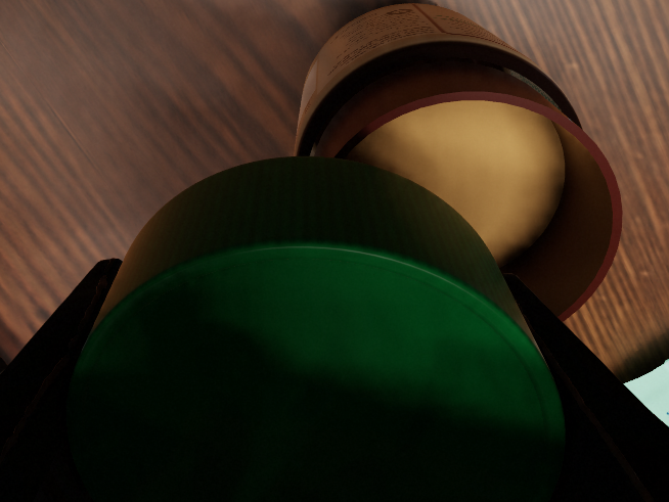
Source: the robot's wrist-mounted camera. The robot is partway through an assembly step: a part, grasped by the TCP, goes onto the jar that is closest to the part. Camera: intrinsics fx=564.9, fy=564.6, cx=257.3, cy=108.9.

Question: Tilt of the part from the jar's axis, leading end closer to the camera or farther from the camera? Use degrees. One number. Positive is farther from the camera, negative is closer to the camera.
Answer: -1
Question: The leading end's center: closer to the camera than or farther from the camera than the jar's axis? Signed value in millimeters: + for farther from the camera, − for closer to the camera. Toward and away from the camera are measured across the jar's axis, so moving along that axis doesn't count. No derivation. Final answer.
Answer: 2.4
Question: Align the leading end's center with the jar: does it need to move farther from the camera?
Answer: no
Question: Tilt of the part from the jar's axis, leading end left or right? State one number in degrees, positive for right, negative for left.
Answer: -2
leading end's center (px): x=306, y=333
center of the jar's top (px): x=459, y=235
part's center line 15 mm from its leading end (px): x=306, y=406
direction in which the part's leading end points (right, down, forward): [0.07, -0.34, 0.94]
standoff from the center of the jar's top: 19.9 mm
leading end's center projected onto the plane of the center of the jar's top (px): x=308, y=265
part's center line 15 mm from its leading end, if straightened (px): x=303, y=405
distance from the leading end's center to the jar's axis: 30.7 mm
